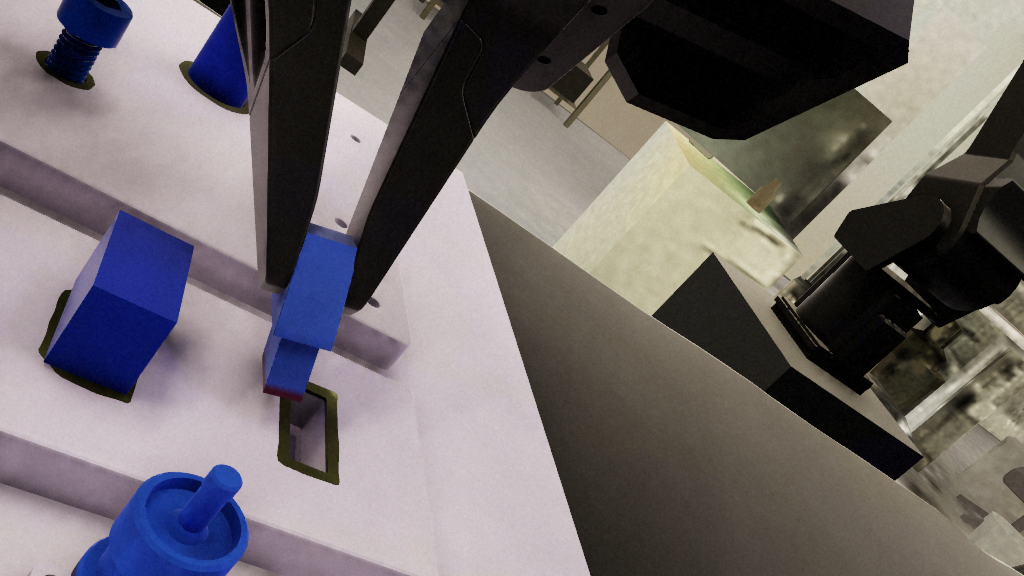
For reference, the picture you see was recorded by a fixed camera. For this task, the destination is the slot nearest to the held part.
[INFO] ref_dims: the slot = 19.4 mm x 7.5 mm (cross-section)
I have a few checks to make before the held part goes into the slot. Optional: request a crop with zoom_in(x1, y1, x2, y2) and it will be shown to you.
zoom_in(50, 150, 430, 530)
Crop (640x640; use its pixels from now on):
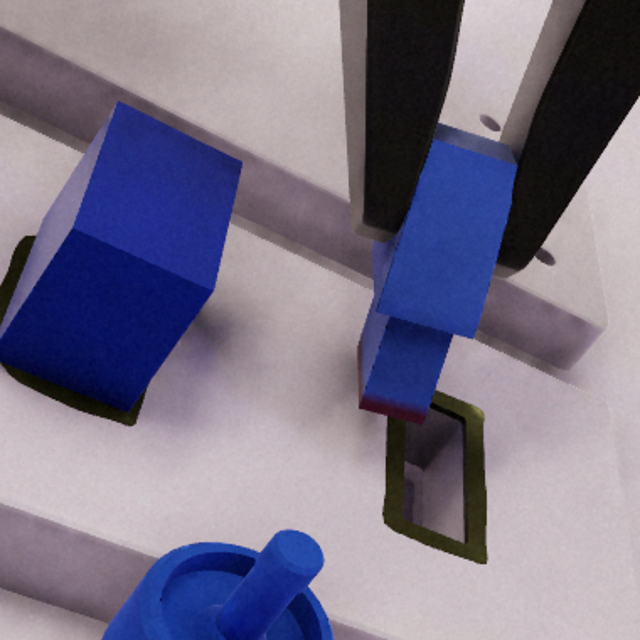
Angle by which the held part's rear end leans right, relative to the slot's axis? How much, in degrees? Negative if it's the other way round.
-18
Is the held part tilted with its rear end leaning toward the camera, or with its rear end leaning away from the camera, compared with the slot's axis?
Away
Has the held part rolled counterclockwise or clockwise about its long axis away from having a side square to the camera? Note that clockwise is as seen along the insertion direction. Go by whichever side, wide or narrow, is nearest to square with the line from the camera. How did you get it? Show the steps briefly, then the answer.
Across its leading end, its midline runs from (357, 375) to (419, 391)
Square to the camera, that would run from (357, 374) to (419, 393)
So it's rolled about 8° counterclockwise
Answer: Counterclockwise
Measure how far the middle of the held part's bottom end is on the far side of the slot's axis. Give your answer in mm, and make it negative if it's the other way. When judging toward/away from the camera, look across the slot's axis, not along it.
0.5
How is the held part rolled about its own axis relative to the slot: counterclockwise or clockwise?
Clockwise
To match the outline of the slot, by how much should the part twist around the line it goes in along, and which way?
Anticlockwise, 5°.
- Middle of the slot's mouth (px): (436, 465)
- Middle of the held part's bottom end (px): (388, 383)
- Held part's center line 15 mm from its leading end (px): (436, 247)
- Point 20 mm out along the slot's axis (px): (547, 331)
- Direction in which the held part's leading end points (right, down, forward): [-0.36, 0.92, 0.16]
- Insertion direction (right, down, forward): [-0.62, 0.71, 0.34]
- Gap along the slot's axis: 3.9 mm
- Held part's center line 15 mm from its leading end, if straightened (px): (470, 280)
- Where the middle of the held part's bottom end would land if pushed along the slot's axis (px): (368, 409)
